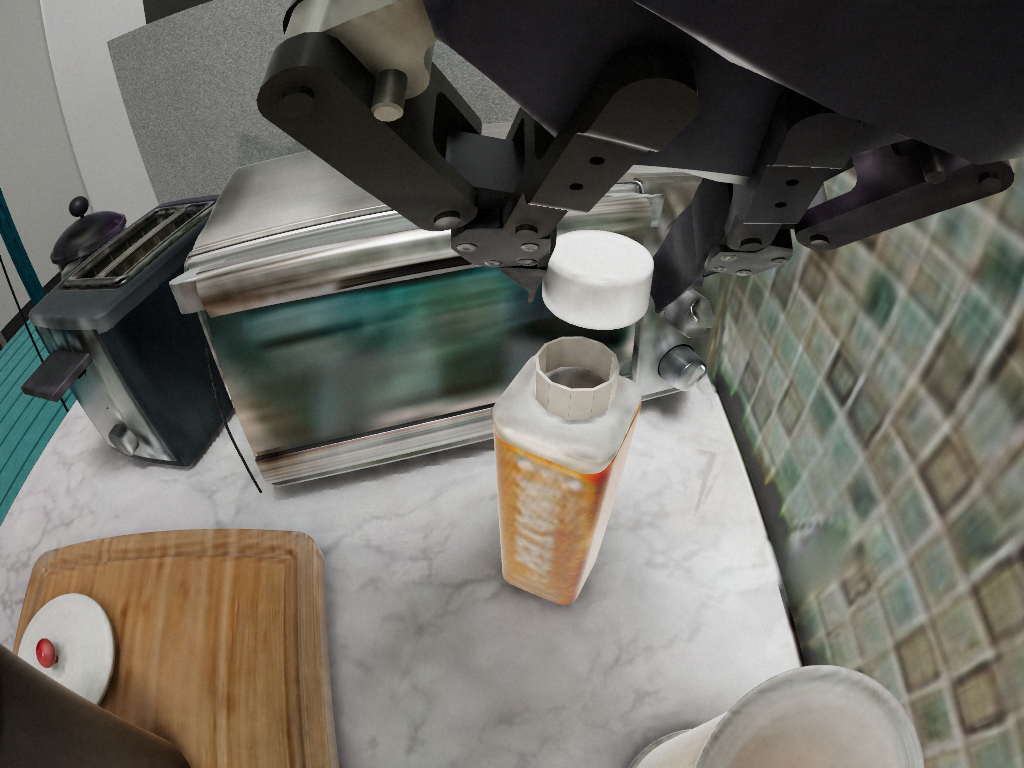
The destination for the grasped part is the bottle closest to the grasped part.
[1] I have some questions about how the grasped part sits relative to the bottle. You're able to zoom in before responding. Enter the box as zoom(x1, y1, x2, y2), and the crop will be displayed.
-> zoom(500, 240, 700, 440)
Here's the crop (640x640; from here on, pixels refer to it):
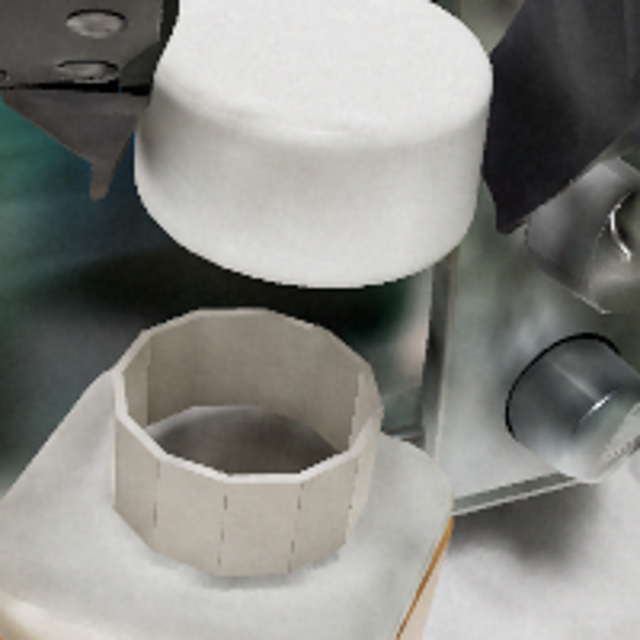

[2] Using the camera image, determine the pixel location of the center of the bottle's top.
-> (247, 391)

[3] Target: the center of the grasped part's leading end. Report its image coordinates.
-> (304, 189)

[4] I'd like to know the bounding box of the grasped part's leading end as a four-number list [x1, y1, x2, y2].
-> [134, 102, 471, 293]

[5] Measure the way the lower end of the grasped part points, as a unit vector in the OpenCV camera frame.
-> [0.00, 0.73, 0.69]

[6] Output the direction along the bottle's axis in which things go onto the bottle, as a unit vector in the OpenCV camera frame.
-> [0.00, 0.73, 0.68]

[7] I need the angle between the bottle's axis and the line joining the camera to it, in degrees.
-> 50°

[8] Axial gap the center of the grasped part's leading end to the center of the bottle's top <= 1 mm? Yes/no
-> No

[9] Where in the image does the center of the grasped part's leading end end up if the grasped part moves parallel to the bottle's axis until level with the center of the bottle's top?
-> (281, 387)

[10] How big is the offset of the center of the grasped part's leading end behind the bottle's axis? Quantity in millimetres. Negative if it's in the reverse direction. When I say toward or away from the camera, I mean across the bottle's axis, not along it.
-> +1.7

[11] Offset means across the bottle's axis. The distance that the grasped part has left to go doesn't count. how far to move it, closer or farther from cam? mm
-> closer, 1.7 mm

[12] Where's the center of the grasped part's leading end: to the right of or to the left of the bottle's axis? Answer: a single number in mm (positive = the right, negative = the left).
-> +4.5

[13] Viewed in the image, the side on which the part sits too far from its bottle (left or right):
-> Right

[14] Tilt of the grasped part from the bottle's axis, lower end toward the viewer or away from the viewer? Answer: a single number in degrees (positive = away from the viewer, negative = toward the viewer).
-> 0
